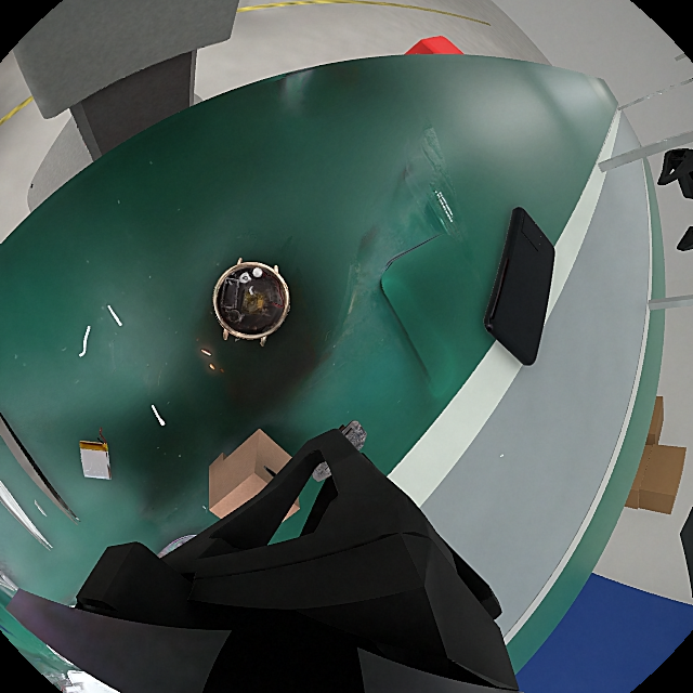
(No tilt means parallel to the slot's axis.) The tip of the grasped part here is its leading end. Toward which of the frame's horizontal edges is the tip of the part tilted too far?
Toward the bottom edge
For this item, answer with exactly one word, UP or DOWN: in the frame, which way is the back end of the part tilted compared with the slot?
UP
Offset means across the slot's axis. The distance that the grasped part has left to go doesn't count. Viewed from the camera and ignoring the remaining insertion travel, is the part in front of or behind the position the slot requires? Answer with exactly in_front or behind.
in_front
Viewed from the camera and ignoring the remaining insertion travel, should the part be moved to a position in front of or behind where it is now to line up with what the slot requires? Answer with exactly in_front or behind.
behind
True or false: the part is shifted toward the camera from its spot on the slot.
True
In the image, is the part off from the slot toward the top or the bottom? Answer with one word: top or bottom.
bottom
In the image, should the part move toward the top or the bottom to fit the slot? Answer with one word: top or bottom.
top
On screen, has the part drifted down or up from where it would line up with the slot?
Down
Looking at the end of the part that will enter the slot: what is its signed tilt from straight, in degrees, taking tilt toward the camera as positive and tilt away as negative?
11°
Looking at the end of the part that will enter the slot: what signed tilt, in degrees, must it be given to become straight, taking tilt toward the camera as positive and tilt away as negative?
-11°
